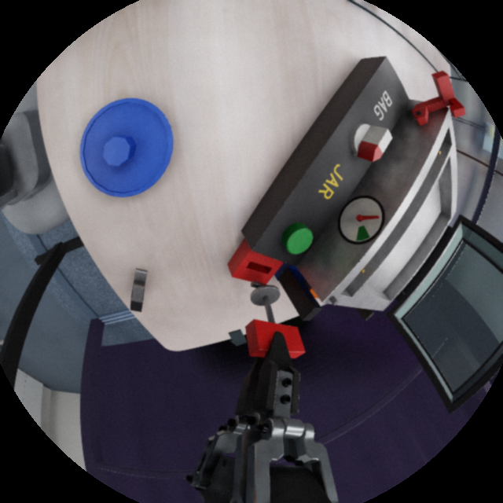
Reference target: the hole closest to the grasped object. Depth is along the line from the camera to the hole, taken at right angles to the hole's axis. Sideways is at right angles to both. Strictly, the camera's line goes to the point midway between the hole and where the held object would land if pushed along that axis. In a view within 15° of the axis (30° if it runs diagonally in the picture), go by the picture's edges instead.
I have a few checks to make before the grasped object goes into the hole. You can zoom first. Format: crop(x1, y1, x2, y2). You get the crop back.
crop(190, 240, 310, 360)
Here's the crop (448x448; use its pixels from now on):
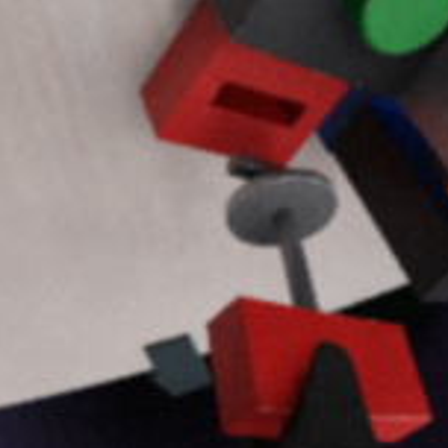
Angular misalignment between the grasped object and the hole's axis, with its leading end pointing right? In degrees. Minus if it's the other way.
10
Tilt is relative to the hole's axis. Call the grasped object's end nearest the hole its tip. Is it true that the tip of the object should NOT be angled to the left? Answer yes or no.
no
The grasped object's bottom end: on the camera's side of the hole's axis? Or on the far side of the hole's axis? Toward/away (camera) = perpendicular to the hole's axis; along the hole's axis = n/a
far side
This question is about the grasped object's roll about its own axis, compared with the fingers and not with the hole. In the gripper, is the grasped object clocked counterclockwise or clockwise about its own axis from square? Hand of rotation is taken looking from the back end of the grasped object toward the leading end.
clockwise
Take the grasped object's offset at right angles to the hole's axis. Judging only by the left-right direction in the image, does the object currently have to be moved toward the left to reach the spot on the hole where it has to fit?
No
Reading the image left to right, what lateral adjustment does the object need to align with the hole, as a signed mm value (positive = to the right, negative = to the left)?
+5 mm
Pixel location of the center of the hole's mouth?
[261, 106]
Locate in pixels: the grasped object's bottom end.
[271, 166]
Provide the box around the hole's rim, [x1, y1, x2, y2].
[209, 81, 308, 128]
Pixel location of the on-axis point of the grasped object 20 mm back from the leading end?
[287, 232]
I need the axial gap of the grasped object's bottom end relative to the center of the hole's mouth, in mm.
15
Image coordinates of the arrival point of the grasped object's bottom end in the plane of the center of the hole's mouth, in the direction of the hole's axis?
[250, 126]
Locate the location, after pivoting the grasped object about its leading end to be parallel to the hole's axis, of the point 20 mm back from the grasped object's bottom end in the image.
[302, 227]
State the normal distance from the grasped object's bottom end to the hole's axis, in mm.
7
